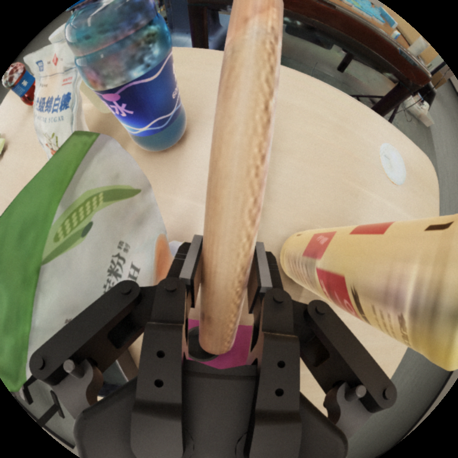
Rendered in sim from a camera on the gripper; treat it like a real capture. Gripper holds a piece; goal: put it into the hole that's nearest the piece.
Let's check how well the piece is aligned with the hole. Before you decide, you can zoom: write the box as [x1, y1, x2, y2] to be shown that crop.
[120, 230, 270, 380]
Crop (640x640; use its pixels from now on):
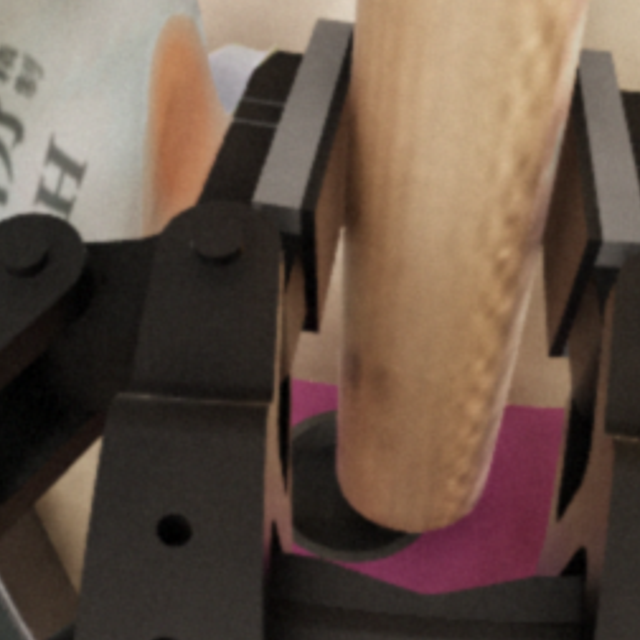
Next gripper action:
Swing the piece's tail end 9.9 deg closer to the camera, pivoting on its leading end. Shift the piece 10.9 mm left and 1.1 mm closer to the camera. Then push it straight in.
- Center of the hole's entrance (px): (351, 482)
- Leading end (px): (411, 473)
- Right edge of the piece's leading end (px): (485, 478)
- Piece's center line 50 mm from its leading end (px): (436, 281)
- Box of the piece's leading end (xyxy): [336, 418, 484, 534]
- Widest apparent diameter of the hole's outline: 154 px
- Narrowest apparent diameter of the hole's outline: 133 px
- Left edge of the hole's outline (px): (275, 472)
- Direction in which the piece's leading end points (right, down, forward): [-0.11, 0.93, 0.36]
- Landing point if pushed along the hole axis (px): (409, 484)
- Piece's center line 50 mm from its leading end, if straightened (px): (435, 326)
